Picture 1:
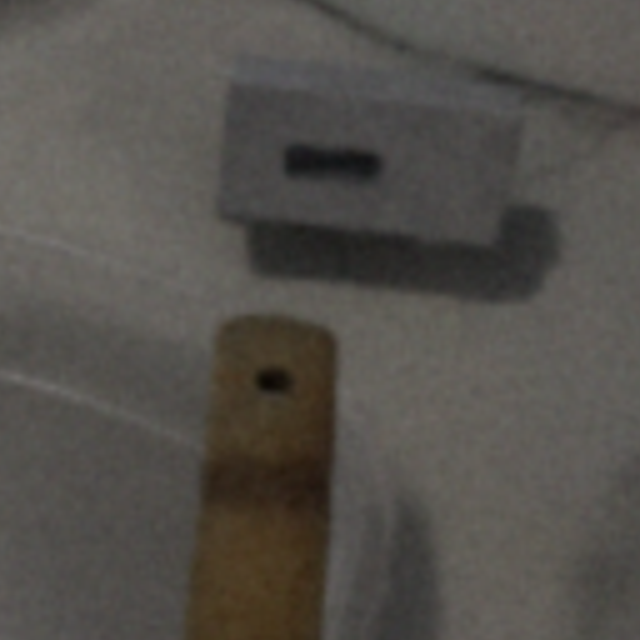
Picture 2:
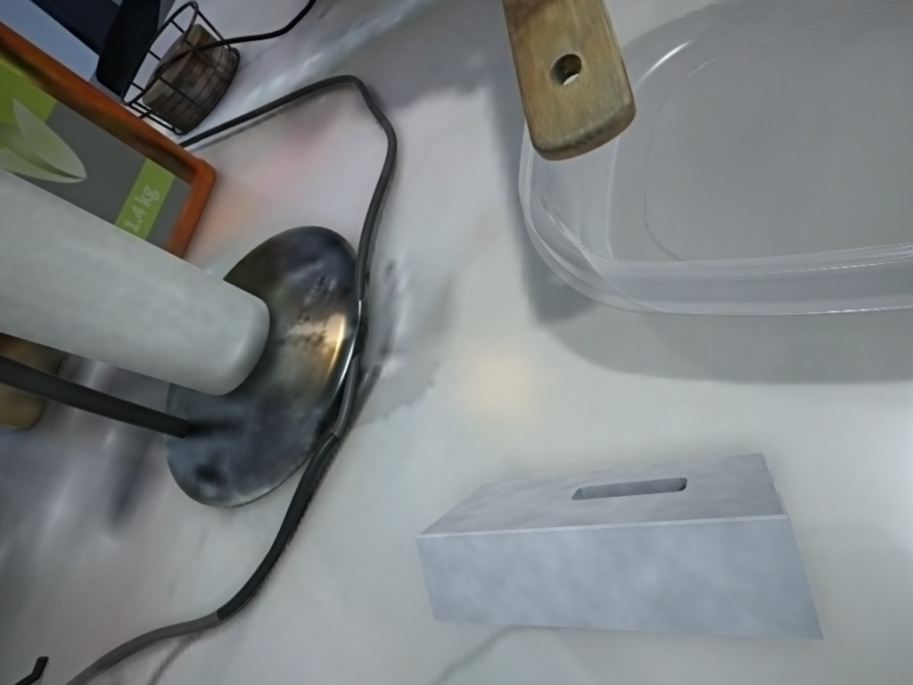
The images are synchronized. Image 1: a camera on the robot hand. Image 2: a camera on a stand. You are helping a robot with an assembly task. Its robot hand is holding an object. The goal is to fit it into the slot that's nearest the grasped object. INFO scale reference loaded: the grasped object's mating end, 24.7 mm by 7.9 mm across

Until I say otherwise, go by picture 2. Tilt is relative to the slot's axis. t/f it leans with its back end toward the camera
false
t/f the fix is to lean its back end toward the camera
true
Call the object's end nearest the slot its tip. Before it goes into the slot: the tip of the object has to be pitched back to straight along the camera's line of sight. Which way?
Away from the lens
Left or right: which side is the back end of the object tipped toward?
Right
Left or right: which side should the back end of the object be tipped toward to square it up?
Left
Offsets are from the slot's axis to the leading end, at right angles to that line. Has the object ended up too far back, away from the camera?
No
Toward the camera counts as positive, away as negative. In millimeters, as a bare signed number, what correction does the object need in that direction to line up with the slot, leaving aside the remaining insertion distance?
-4
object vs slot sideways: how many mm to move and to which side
12 mm, left
